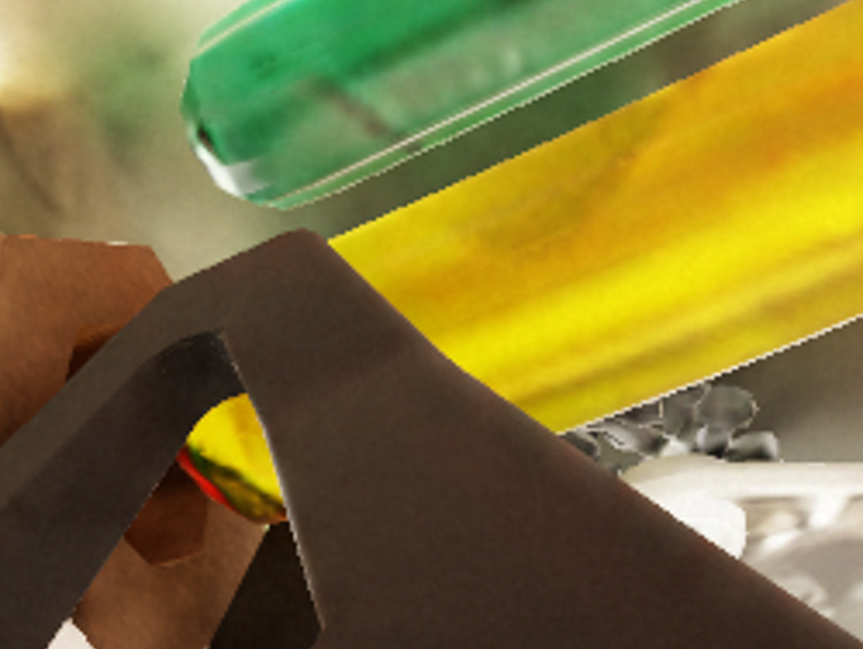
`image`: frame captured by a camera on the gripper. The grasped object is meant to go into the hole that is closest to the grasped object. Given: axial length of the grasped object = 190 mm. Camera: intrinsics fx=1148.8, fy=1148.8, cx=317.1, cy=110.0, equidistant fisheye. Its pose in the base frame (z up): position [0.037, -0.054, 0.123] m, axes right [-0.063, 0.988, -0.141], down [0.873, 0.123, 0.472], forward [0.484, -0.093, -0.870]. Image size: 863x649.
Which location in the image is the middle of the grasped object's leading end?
(198, 427)
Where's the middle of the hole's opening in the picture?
(140, 442)
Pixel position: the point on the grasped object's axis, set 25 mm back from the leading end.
(453, 335)
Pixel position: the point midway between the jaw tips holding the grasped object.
(309, 367)
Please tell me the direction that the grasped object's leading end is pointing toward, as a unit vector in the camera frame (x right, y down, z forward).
[-0.84, 0.40, 0.37]
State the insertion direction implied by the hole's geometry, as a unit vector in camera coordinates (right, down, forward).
[-0.84, 0.41, 0.36]
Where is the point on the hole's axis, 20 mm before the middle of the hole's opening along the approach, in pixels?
(345, 369)
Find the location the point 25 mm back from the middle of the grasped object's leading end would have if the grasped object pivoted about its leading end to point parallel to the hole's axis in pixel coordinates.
(454, 333)
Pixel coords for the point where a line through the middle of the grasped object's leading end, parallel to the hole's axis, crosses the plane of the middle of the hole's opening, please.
(180, 434)
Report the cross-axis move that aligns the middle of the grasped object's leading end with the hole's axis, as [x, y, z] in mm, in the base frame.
[-3.1, -2.2, 4.7]
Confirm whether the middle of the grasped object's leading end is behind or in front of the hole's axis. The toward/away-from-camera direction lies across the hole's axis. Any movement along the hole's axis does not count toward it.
behind
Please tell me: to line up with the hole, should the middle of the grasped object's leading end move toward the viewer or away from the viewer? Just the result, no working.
toward
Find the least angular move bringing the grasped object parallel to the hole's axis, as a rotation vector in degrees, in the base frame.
[-1, 0, 0]
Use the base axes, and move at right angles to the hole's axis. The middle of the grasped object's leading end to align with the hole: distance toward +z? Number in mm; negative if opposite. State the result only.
+4.7
